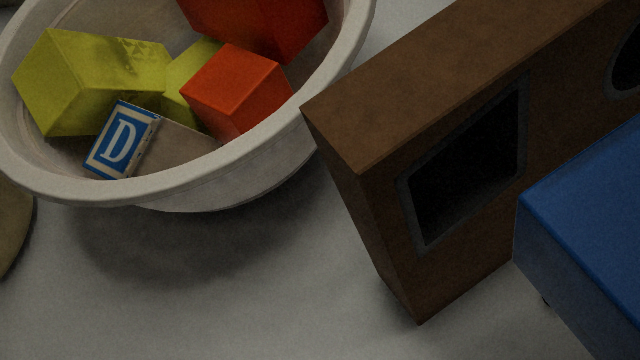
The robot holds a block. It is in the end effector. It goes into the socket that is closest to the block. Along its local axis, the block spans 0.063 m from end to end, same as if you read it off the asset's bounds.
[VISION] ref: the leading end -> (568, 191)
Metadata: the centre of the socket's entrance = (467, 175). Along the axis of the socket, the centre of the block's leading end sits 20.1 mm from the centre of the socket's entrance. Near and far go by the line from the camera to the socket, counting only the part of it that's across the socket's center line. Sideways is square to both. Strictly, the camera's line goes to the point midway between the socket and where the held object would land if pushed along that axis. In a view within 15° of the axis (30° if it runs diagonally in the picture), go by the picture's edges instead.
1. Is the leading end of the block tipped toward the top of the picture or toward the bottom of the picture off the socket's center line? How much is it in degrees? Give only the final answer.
up, 4°
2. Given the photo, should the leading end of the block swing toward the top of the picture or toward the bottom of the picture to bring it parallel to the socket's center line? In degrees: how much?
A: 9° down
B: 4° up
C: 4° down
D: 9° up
C
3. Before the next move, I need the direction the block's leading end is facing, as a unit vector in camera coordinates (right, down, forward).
[-0.46, -0.70, 0.55]
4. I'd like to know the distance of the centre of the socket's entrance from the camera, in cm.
14.4 cm
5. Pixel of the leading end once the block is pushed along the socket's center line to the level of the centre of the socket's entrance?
(503, 134)
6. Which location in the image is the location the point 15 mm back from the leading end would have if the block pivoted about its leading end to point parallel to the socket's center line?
(625, 240)
